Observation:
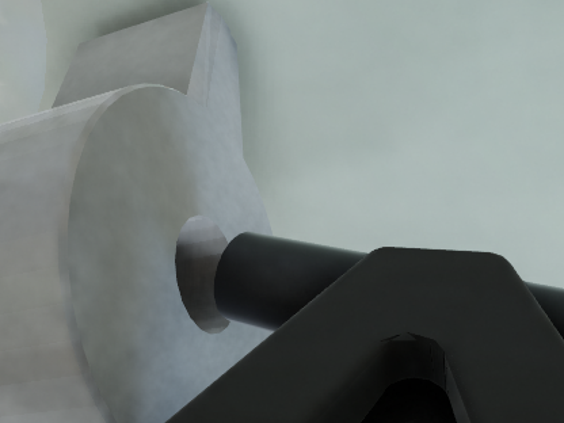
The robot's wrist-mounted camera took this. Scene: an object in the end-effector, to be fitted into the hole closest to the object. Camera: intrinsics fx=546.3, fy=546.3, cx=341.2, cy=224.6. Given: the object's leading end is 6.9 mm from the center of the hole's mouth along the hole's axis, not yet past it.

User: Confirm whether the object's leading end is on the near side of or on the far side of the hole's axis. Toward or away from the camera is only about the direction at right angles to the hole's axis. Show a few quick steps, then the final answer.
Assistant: Leading end at [242, 276], hole at [209, 273]
Gap along the axis ≈ 6.9 mm
Pushed straight in, it lands at [194, 284]
Its miss has a component of 16.6 px to the near side
Scale that way ≈ 3.87 px/mm
Offset = 16.6 / 3.87 = 4.3 mm
Answer: near side
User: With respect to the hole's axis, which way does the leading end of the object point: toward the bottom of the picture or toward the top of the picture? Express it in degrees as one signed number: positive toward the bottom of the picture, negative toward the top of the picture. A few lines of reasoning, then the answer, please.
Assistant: Leading end at [242, 276]
10 mm back along its center line: [312, 291]
If it were straight, that would be at [317, 262]
The difference has a component of 27.0 px toward the bottom of the picture
At about 8.38 px/mm, that's 27.0 / 8.38 = 3.2 mm
Its tail end leans asin(3.2 / 10) = 19° that way, so its leading end points toward the top of the picture
Answer: -19
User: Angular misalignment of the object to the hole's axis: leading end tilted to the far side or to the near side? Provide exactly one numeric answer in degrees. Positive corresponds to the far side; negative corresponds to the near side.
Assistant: 10
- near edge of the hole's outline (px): [176, 279]
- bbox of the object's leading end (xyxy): [214, 232, 267, 320]
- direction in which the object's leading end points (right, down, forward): [-0.90, -0.15, 0.41]
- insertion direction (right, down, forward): [-0.95, 0.18, 0.25]
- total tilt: 21°
